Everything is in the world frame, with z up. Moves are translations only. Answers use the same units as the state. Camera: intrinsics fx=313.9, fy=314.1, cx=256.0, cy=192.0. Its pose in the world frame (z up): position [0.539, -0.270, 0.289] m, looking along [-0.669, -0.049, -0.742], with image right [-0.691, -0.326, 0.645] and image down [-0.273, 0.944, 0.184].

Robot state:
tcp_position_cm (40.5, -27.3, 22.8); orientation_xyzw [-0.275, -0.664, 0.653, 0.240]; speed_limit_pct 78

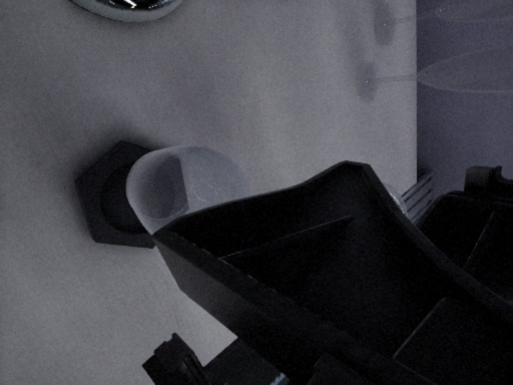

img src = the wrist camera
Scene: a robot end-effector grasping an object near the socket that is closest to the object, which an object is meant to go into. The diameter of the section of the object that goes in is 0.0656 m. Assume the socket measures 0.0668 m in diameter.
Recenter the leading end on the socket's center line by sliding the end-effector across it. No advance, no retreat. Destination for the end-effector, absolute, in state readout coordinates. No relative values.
(41.3, -25.6, 22.8)
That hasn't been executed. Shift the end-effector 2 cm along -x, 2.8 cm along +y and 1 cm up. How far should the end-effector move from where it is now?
(-2.0, 2.8, 1.0)
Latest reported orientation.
[-0.275, -0.664, 0.653, 0.240]
